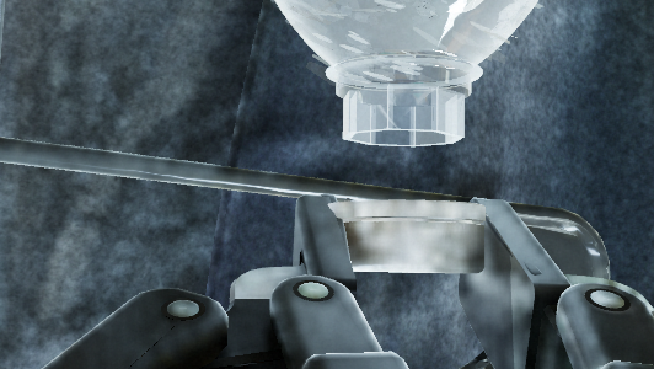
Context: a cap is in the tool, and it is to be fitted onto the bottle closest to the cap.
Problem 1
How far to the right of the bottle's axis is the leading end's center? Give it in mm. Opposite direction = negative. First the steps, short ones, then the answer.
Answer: Leading end at (403, 205), bottle at (401, 138)
Gap along the axis ≈ 13.4 mm
Pushed straight on, it lands at (404, 132)
Its miss has a component of 2.4 px to the right
Scale that way ≈ 5.45 px/mm
Offset = 2.4 / 5.45 = 0.4 mm
Final answer: 0.4
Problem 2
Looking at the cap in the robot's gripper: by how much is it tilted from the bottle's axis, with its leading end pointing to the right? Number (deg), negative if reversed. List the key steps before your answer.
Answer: Leading end at (403, 205)
10 mm back along its center line: (404, 261)
If it were straight, that would be at (403, 261)
The difference has a component of 1.3 px to the right
At about 5.69 px/mm, that's 1.3 / 5.69 = 0.2 mm
Its tail end leans asin(0.2 / 10) = 1° that way, so its leading end points to the left
Final answer: -1
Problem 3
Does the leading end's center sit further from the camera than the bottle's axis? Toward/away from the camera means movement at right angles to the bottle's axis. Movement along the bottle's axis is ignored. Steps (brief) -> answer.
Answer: Leading end at (403, 205), bottle at (401, 138)
Gap along the axis ≈ 13.4 mm
Pushed straight on, it lands at (404, 132)
Its miss has a component of 5.5 px nearer to the camera
Scale that way ≈ 0.81 px/mm
Offset = 5.5 / 0.81 = 6.8 mm
Final answer: No
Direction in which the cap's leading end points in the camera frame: [0.02, -0.99, 0.15]
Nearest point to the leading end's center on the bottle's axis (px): (401, 208)
